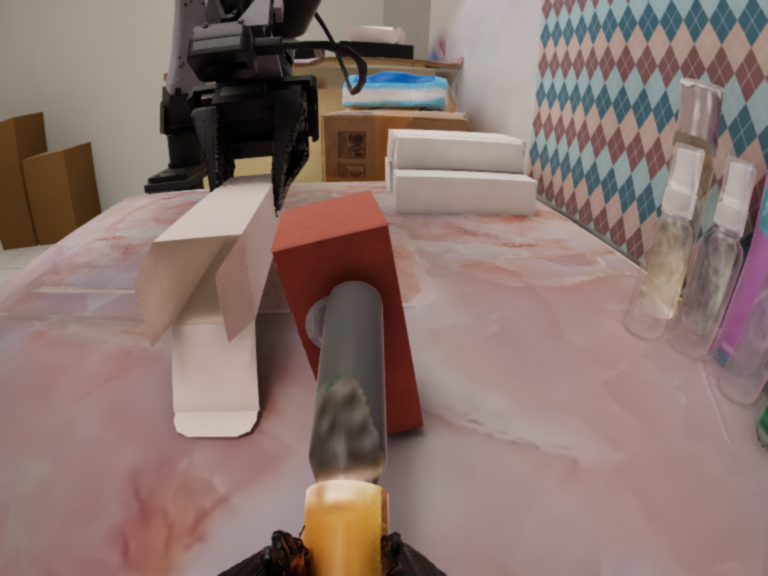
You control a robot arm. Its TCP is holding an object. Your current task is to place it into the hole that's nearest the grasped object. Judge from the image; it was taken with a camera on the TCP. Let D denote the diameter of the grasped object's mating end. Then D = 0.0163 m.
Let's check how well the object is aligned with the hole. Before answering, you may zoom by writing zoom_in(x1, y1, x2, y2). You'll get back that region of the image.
zoom_in(170, 120, 530, 480)
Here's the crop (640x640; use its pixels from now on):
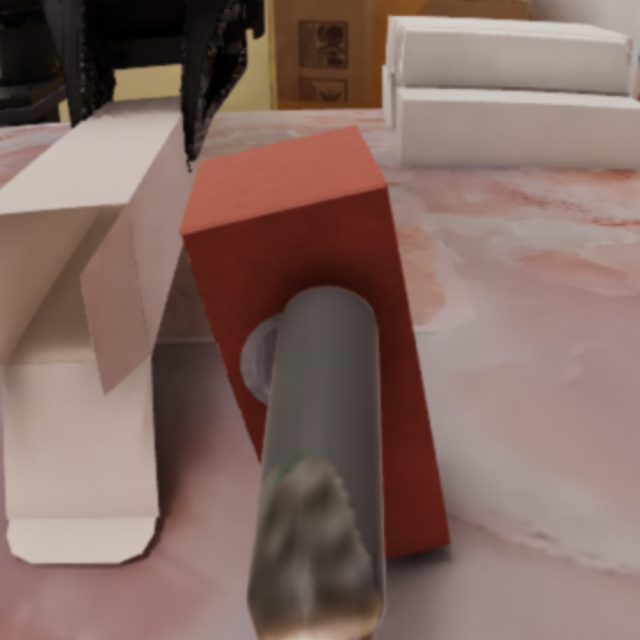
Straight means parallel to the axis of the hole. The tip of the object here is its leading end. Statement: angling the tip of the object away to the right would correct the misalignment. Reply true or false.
false
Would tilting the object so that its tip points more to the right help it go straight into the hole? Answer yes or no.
no
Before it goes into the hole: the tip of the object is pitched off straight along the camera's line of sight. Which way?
Toward the lens
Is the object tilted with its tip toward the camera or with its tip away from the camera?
It's tilted 10.9° with its tip toward the camera.
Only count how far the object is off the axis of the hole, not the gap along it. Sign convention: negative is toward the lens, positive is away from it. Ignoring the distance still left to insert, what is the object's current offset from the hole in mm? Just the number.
-8.9
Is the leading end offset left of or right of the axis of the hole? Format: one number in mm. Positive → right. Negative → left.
5.3
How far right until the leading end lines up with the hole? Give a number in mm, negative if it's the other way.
-5.3
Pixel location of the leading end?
(328, 322)
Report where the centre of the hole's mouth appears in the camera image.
(302, 363)
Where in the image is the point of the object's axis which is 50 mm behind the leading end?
(315, 598)
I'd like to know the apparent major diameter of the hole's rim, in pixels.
101 px
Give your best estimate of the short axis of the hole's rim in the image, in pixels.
85 px
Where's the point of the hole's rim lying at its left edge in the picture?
(252, 370)
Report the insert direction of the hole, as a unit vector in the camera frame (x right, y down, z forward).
[-0.15, -0.45, 0.88]
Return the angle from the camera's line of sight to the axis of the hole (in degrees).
32.5 deg
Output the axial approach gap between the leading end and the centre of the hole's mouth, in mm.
2.5 mm
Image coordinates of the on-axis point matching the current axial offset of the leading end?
(303, 371)
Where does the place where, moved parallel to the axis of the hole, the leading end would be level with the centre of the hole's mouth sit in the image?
(327, 315)
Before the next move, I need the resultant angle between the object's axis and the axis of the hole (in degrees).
13.7 deg
